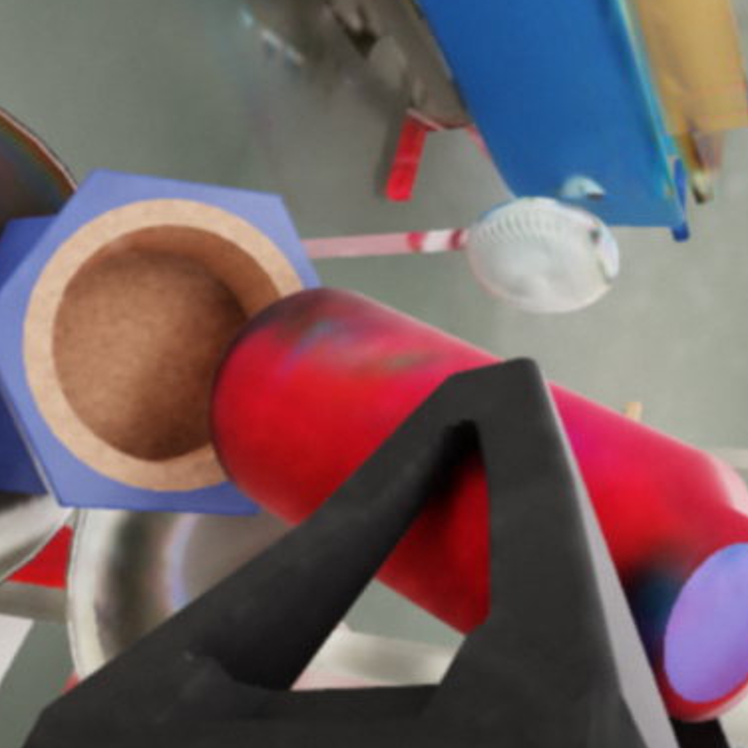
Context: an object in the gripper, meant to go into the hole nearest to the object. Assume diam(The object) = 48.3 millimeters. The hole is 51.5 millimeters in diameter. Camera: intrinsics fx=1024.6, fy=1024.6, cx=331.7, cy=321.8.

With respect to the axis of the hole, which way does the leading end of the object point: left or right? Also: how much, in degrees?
left, 12°
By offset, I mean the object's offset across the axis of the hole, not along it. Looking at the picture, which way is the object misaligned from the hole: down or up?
Down
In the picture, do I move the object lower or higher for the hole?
Move it higher in the picture.
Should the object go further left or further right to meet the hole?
left
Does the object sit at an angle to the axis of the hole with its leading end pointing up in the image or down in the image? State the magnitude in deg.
up, 17°
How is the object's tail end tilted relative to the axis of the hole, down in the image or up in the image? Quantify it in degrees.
down, 17°
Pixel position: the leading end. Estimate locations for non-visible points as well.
[307, 397]
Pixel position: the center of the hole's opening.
[176, 343]
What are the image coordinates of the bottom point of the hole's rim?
[173, 464]
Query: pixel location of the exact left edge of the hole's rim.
[51, 339]
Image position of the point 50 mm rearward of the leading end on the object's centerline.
[446, 472]
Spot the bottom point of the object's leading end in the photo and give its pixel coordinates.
[292, 502]
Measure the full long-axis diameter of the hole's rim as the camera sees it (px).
242 px
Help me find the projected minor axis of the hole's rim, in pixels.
236 px
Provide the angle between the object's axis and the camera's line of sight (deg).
32°
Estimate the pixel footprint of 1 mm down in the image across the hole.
4.6
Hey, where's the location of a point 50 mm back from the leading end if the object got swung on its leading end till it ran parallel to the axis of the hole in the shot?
[395, 385]
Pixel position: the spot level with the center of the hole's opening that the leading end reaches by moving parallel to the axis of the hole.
[293, 399]
